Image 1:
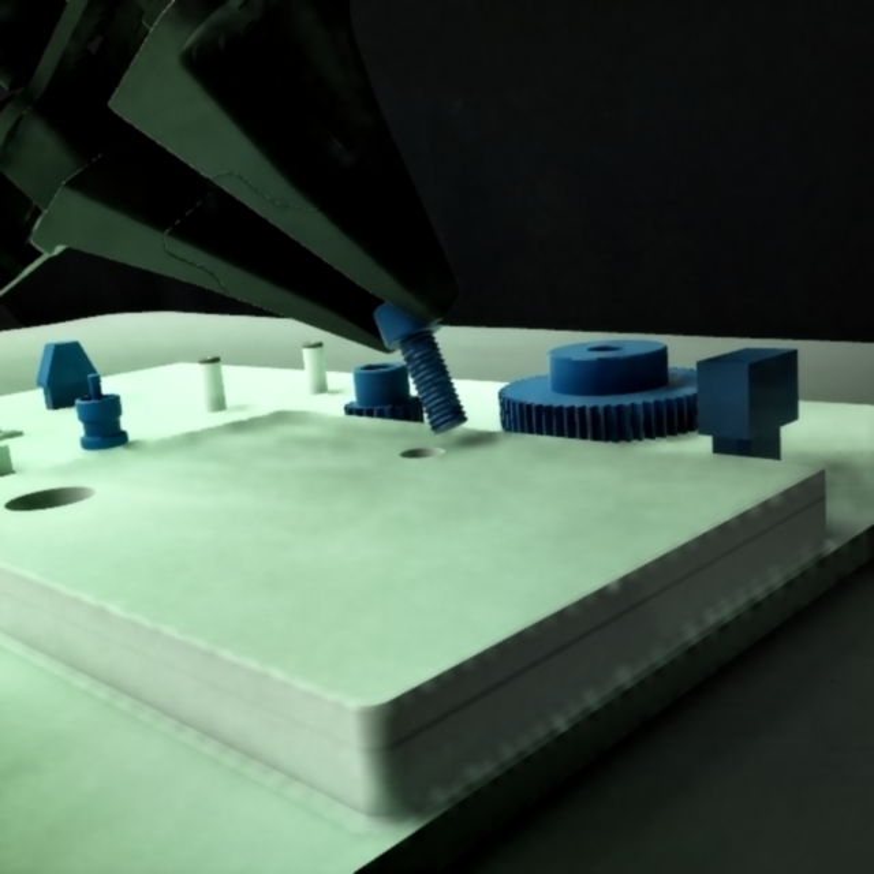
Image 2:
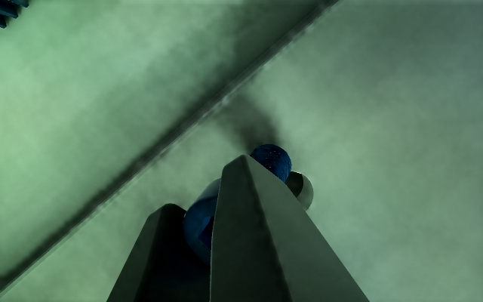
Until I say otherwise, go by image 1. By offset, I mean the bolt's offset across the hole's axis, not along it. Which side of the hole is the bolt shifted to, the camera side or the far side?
The far side, 5 mm.
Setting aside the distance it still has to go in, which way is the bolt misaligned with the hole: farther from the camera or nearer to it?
Farther
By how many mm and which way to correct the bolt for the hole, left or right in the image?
6 mm left
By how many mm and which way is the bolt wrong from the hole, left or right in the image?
6 mm right
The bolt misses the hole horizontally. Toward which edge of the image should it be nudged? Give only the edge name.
left
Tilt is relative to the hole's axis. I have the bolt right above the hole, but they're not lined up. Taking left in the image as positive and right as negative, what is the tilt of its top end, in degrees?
17°
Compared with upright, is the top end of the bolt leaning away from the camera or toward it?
away
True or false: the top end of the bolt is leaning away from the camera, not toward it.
True
